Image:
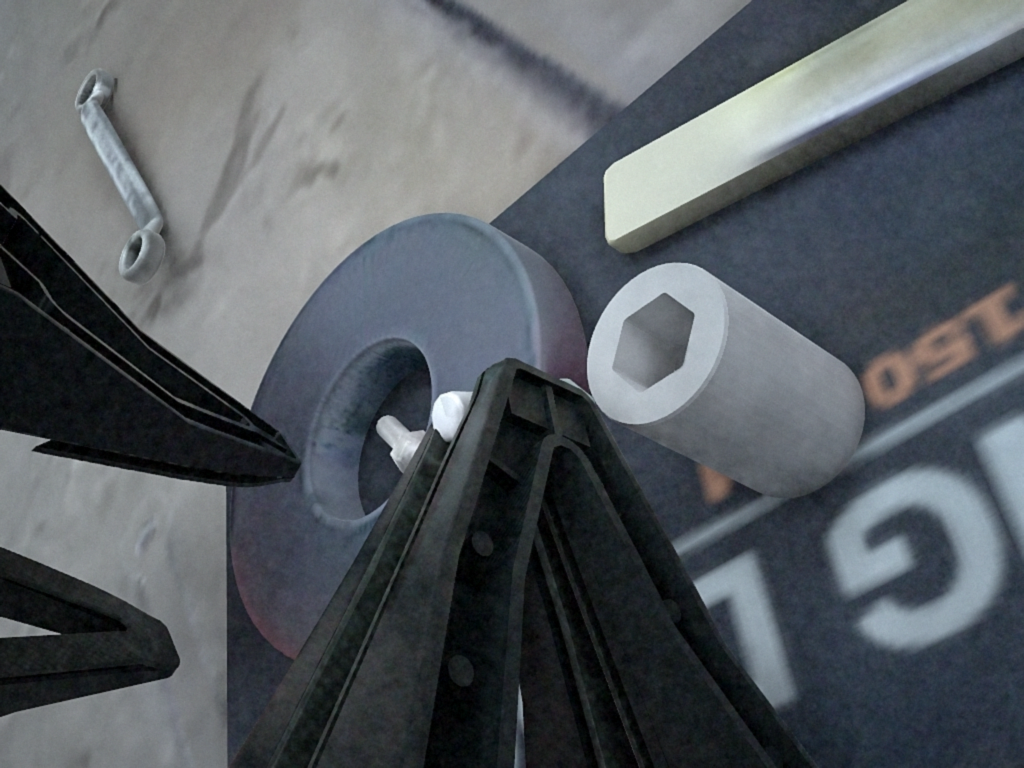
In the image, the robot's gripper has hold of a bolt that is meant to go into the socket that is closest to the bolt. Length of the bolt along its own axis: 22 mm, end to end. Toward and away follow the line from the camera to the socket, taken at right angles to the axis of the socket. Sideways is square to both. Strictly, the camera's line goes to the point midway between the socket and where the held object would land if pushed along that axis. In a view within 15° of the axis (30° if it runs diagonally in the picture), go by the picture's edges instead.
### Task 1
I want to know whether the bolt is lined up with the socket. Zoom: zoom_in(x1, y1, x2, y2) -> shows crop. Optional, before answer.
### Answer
zoom_in(400, 230, 860, 690)
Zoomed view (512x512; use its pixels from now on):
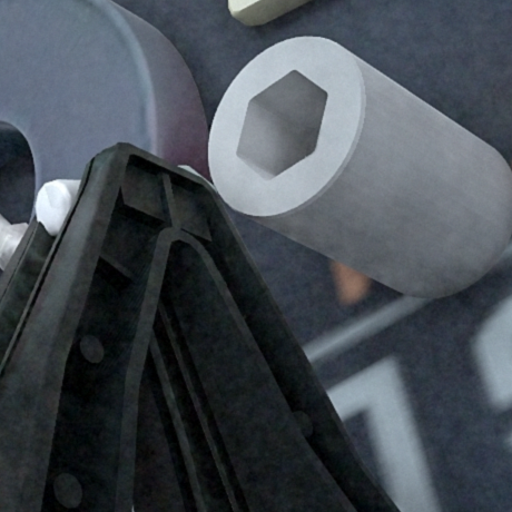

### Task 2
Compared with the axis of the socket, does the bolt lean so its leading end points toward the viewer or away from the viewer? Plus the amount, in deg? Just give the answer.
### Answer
Away, 7 degrees

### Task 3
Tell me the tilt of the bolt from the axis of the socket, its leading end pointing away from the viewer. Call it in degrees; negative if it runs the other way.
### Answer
7

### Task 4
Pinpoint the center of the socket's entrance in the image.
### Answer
(280, 124)

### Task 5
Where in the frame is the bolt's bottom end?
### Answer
(193, 208)

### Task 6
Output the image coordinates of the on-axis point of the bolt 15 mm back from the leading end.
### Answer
(97, 208)

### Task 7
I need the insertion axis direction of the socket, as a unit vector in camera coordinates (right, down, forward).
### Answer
[0.69, 0.33, 0.64]

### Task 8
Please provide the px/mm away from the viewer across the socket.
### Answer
5.7

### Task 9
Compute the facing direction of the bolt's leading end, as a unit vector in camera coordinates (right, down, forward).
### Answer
[0.73, 0.01, 0.68]

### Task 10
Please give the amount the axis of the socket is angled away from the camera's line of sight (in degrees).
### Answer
45 degrees

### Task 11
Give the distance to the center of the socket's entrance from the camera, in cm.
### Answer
16.3 cm

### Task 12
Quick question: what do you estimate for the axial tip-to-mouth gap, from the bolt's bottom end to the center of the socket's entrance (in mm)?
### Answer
10.7 mm

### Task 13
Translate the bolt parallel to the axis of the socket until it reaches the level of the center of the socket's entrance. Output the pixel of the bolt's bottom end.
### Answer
(251, 236)

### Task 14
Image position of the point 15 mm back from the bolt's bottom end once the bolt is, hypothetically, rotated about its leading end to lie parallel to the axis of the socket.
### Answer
(102, 165)

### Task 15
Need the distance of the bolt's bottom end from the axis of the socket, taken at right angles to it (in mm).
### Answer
14.4 mm
